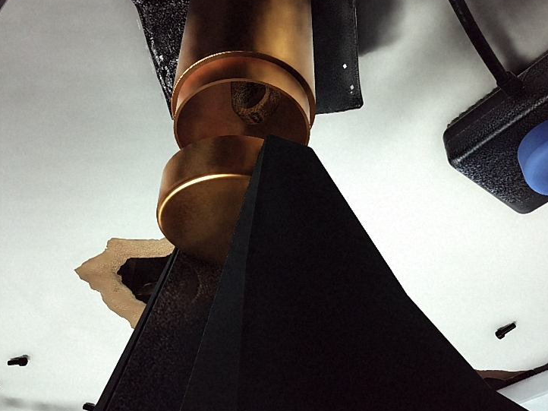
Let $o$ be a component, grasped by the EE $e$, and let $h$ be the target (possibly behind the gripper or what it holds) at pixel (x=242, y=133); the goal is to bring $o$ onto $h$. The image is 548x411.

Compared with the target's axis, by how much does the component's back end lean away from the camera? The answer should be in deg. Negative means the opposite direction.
4
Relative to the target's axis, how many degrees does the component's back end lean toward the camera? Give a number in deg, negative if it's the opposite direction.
-4
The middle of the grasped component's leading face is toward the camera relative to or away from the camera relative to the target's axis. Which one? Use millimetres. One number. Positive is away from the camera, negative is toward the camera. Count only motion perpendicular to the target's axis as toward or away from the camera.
7
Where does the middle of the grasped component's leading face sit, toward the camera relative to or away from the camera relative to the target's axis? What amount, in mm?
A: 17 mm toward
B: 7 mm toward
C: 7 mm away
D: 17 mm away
C
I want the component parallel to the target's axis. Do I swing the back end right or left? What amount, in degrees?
0°
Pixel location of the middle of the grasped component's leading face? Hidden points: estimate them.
[238, 187]
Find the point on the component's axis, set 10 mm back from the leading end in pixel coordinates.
[236, 224]
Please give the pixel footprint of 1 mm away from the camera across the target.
3.3
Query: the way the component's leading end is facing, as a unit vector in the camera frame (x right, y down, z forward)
[0.00, -0.78, 0.62]
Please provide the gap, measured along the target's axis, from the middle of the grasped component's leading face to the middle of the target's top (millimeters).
10 mm
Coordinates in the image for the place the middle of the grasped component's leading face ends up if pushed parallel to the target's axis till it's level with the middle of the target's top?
[240, 154]
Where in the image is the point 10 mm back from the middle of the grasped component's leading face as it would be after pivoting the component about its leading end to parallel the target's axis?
[235, 222]
